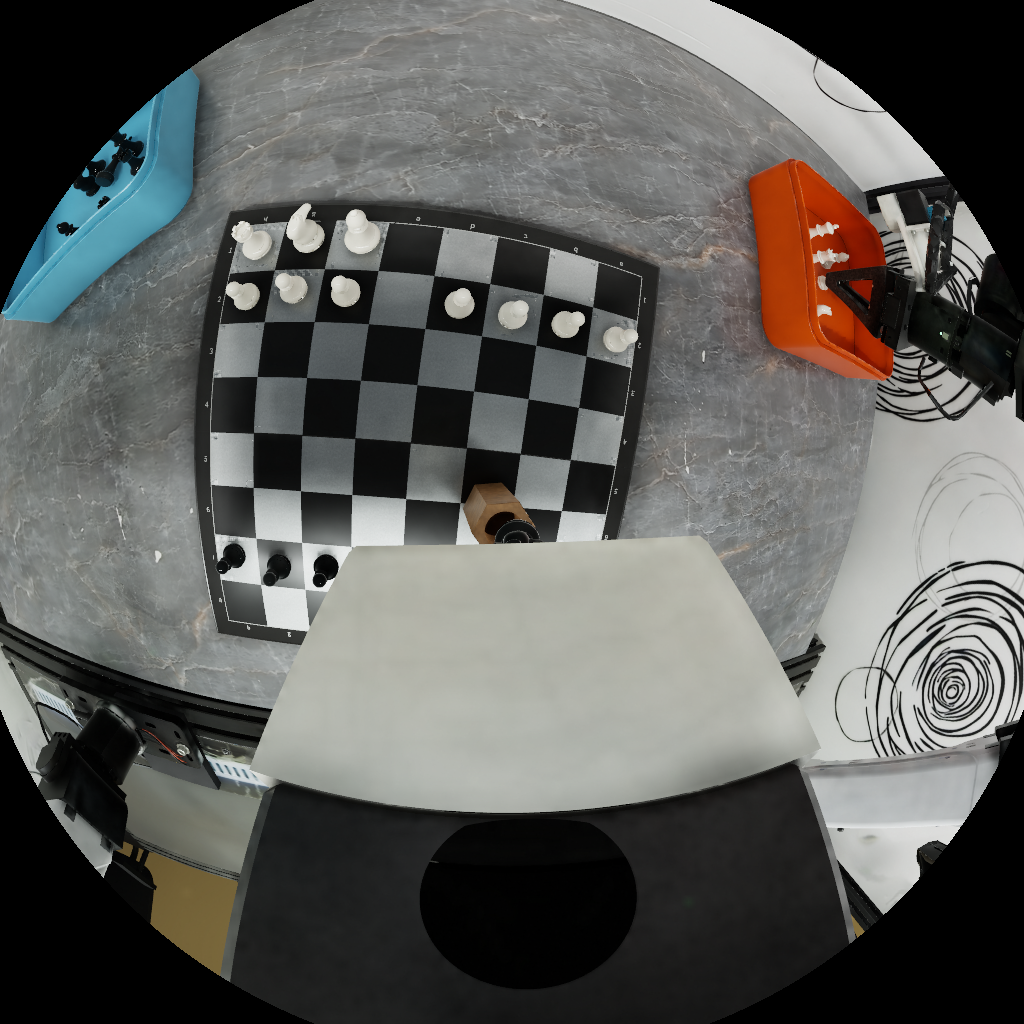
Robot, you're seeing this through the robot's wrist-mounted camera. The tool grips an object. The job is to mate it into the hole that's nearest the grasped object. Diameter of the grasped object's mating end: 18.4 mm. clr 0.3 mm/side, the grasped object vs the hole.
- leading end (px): x=517, y=538
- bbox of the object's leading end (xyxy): [495, 518, 538, 556]
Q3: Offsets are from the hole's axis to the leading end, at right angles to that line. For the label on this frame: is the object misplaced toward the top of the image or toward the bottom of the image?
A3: Top
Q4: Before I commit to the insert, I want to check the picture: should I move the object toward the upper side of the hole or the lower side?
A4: Move it toward the lower side in the picture.
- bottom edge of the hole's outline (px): x=504, y=548
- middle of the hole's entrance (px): x=504, y=530
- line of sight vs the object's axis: 25.7°
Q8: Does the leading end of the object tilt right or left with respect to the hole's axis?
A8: right
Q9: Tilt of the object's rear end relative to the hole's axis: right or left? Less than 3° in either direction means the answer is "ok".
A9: left
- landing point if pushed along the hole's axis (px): x=504, y=519
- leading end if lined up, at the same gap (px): x=516, y=550
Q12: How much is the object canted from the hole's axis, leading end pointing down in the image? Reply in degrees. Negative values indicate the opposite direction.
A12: -4.9
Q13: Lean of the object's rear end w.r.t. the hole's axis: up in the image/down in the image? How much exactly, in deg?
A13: 4.9° down
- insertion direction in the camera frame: [-0.22, -0.28, 0.93]
